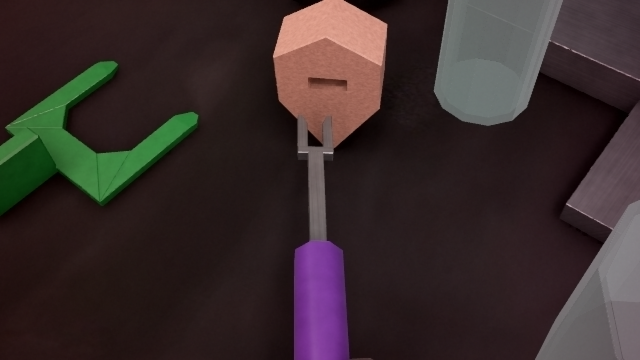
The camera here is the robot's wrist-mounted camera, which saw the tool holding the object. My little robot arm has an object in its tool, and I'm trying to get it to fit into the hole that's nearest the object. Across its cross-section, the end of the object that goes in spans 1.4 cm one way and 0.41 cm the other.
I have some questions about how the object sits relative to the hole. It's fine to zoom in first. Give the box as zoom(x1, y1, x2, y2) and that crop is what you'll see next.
zoom(230, 40, 420, 230)
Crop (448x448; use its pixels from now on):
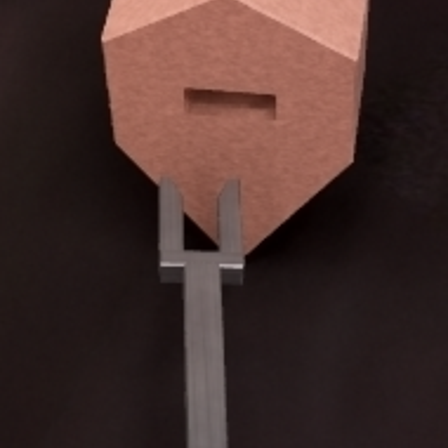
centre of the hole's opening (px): [230, 104]
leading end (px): [198, 185]
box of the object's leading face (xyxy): [158, 175, 239, 195]
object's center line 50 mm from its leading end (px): [205, 404]
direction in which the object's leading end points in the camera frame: [-0.03, -0.73, 0.68]
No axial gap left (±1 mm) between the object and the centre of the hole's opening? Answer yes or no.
no
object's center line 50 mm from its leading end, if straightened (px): [149, 422]
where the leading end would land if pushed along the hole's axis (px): [209, 136]
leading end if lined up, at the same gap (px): [220, 153]
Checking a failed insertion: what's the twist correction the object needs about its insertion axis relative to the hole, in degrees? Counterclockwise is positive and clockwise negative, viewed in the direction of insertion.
6°
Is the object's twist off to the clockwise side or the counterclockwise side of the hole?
clockwise
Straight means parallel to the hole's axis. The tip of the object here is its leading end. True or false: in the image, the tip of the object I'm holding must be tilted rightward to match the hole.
True
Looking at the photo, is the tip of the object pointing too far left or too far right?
It's pointing too far left.
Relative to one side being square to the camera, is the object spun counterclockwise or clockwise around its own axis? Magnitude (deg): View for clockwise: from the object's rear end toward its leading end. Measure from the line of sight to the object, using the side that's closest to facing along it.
clockwise, 5°
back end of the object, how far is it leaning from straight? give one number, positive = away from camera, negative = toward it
-8°
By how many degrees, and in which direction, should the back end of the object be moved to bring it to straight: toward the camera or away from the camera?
8°, away from the camera
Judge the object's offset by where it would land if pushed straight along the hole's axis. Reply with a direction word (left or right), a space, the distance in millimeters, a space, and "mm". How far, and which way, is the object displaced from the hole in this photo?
left 2 mm
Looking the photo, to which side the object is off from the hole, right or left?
Left
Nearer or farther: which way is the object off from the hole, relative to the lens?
Farther
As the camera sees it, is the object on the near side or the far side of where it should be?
the far side
